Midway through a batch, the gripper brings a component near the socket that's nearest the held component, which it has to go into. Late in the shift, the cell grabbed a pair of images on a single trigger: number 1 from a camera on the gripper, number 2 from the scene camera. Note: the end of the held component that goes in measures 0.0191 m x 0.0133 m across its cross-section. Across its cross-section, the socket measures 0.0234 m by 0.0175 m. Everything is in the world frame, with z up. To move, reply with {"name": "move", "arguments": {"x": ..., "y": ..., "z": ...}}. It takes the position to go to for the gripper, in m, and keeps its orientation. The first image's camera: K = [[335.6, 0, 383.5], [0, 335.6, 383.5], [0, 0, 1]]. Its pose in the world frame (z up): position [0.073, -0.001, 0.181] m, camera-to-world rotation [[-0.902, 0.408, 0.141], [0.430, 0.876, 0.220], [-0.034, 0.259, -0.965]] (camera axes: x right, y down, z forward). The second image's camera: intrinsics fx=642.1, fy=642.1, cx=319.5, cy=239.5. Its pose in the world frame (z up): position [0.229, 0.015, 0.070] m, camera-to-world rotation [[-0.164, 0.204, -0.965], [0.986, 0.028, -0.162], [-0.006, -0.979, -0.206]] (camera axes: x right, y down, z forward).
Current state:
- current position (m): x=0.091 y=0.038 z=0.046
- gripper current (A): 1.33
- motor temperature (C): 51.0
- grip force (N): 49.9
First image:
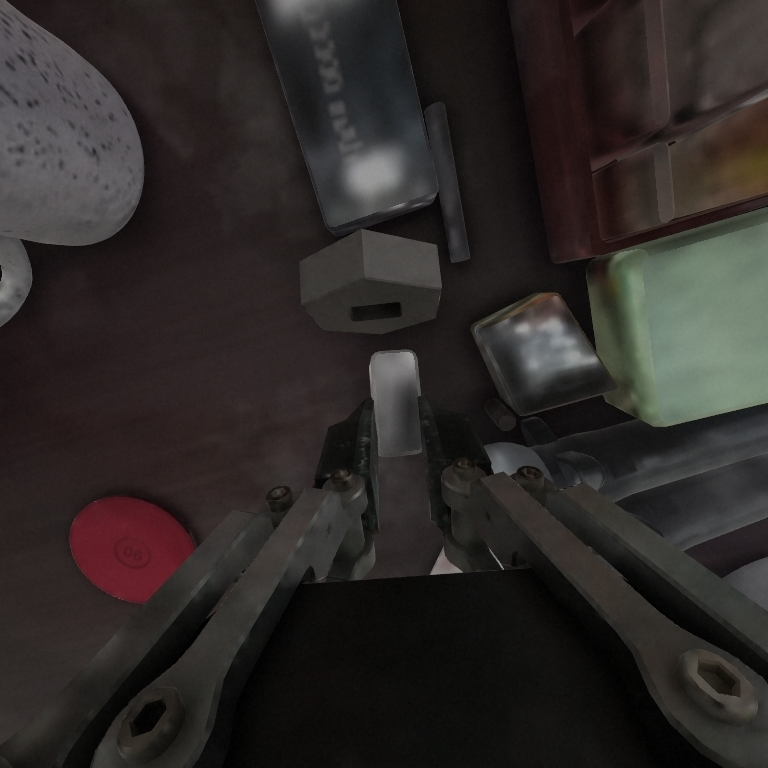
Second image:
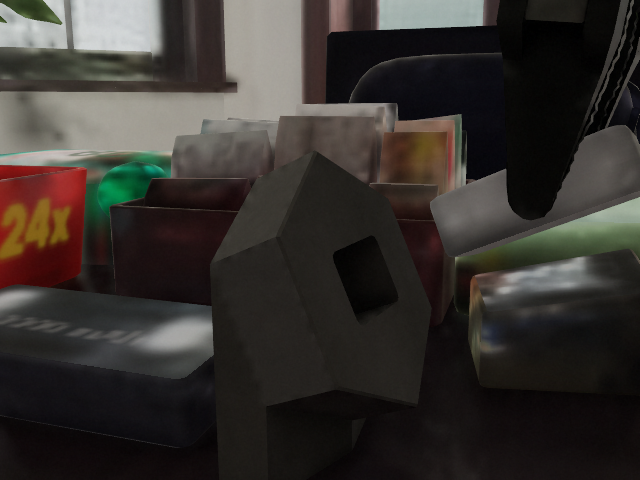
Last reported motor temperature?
51.0 C
